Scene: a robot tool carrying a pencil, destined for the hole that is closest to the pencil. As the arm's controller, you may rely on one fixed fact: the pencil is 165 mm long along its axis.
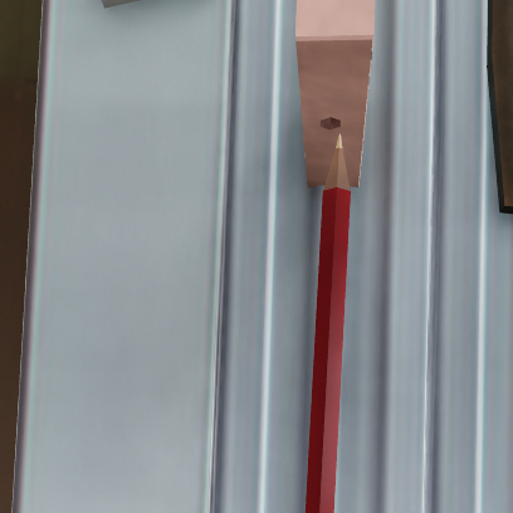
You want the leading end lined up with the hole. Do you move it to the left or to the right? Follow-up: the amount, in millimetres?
left, 2.7 mm

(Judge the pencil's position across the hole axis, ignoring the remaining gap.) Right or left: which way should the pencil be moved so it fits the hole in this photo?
left

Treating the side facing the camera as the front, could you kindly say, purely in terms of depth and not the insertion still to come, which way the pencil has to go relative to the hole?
Toward the back

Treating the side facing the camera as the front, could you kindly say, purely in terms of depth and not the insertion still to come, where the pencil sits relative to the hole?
In front of it

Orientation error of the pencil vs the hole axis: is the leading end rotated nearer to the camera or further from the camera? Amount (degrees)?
further, 1°

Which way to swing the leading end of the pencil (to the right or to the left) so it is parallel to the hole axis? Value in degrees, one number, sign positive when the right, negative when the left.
-1

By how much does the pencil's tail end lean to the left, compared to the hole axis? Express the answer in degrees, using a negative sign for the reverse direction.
1
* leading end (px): (339, 134)
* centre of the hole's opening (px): (330, 123)
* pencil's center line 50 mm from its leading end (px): (329, 324)
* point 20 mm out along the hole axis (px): (328, 191)
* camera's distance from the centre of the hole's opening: 20.4 cm
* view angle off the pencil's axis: 60°

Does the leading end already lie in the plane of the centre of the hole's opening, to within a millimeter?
no
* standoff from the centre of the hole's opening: 12.5 mm
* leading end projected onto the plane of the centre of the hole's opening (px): (341, 88)
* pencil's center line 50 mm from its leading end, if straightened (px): (333, 324)
